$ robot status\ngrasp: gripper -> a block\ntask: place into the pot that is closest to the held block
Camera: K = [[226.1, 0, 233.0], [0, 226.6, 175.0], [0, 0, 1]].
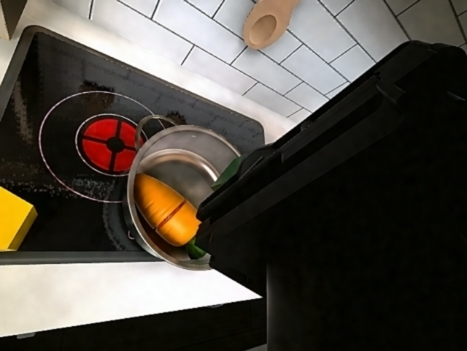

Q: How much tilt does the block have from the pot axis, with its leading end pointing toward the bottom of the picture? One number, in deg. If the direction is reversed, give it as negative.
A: -3
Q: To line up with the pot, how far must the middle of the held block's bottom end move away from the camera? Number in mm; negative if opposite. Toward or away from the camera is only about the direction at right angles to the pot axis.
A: -23
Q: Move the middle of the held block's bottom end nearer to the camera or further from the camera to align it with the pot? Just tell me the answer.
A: Nearer
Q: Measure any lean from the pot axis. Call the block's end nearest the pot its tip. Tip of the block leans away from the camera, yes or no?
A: Yes
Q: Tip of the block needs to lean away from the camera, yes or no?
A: No
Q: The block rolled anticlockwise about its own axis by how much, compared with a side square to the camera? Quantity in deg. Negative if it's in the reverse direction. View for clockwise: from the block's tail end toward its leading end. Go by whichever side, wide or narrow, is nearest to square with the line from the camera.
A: 29
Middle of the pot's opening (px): [205, 192]
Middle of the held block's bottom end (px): [232, 183]
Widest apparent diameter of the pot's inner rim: 141 px
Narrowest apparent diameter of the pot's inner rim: 122 px
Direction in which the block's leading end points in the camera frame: [-0.55, 0.20, 0.81]
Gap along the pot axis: 9 mm
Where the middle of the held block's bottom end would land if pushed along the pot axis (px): [226, 186]
